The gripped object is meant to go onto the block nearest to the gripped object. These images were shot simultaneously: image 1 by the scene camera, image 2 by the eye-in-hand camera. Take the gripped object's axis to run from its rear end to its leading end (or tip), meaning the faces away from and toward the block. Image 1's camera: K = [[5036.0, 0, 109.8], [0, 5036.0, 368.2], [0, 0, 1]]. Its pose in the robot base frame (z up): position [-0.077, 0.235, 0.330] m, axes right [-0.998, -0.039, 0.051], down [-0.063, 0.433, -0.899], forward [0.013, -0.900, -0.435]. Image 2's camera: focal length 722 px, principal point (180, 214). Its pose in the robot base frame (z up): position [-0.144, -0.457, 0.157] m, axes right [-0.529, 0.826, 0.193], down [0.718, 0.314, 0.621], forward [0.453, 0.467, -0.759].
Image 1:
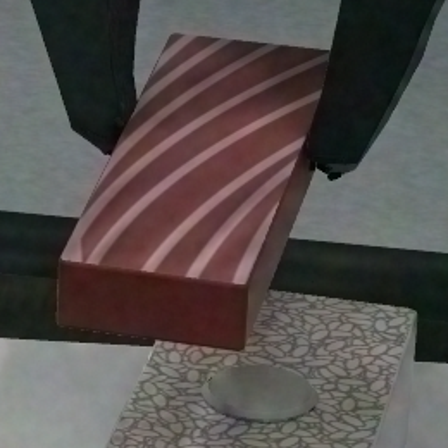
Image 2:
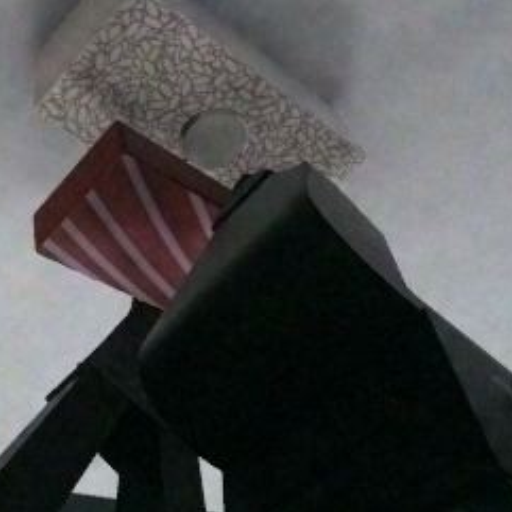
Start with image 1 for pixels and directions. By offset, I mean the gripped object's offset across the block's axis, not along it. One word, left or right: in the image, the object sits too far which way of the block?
left
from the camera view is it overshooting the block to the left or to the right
to the left
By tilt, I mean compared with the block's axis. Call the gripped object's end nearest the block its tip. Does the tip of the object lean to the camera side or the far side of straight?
It leans to the far side, by 2°.
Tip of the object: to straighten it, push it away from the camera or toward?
Toward
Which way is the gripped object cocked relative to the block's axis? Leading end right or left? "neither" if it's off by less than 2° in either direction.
neither
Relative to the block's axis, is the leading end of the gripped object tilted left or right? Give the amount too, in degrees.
1° right
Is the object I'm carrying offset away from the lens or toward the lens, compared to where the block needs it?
It's offset toward the lens.
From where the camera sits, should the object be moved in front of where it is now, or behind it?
behind
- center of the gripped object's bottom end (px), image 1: (202, 216)
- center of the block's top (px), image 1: (260, 388)
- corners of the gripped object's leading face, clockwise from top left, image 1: (165, 93), (338, 113), (243, 354), (53, 330)
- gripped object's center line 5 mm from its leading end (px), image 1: (204, 183)
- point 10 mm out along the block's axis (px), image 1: (265, 321)
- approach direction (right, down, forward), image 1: [-0.05, 0.90, 0.43]
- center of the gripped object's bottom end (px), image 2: (227, 253)
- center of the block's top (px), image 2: (215, 142)
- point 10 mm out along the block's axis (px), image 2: (226, 168)
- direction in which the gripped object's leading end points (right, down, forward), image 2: [-0.21, -0.64, 0.74]
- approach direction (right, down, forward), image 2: [-0.19, -0.62, 0.76]
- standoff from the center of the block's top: 2.59 cm
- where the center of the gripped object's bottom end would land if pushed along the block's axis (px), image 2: (199, 177)
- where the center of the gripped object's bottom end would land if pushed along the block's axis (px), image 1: (191, 390)
